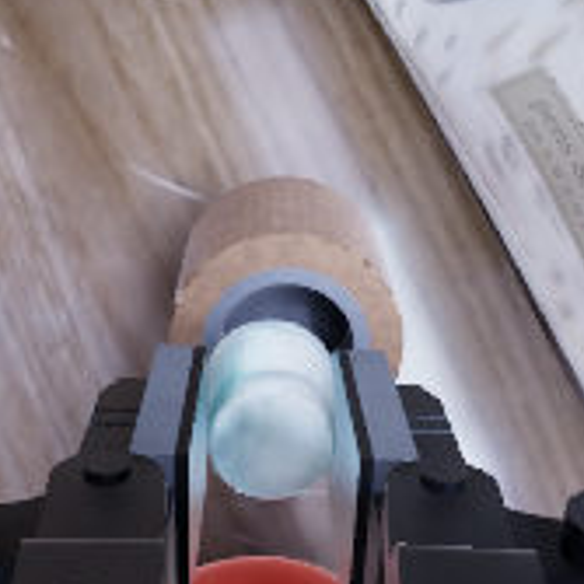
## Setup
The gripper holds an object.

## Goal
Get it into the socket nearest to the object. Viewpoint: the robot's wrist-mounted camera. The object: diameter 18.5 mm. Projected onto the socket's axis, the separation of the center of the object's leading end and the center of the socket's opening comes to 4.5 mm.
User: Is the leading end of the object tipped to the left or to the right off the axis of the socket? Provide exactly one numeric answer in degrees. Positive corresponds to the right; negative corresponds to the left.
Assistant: 0
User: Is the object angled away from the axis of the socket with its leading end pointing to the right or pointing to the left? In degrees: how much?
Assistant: 0°
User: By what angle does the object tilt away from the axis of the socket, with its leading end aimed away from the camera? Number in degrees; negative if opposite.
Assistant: 0
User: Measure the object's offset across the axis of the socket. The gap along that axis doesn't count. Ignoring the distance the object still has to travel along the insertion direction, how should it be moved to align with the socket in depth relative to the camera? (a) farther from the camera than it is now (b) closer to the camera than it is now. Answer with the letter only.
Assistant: b
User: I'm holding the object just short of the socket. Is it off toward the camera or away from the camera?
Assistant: It's off away from the camera.
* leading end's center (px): (270, 380)
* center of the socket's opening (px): (286, 347)
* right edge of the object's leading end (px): (335, 379)
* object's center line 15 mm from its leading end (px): (271, 429)
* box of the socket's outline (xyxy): [218, 283, 354, 408]
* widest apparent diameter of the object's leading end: 130 px
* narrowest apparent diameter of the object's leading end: 117 px
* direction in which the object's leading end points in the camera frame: [0.01, -0.46, 0.89]
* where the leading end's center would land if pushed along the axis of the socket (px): (270, 367)
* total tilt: 0°
